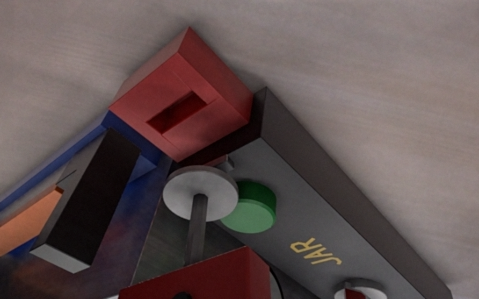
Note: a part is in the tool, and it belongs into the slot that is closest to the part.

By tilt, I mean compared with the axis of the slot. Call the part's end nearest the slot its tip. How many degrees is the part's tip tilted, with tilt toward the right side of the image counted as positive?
-4.6°
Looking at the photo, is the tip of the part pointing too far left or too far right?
It's pointing too far left.
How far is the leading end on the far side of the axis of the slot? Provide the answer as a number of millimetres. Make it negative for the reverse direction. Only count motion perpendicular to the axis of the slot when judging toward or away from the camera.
5.5
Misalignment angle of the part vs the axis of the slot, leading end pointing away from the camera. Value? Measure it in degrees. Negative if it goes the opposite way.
6.5
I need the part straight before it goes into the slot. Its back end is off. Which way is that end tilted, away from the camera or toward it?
Toward the camera.
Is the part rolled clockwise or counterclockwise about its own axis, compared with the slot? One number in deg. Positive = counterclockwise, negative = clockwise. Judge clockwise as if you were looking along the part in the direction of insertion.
-8.5
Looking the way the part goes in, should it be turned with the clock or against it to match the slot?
Against it
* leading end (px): (204, 167)
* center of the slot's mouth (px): (175, 113)
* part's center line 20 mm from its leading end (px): (199, 209)
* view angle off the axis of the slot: 43.2 degrees
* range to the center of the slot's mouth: 14.1 cm
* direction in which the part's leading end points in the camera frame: [0.01, -0.65, 0.76]
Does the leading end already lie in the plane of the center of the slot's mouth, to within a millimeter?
no
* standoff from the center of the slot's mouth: 17.5 mm
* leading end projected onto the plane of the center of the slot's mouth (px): (212, 135)
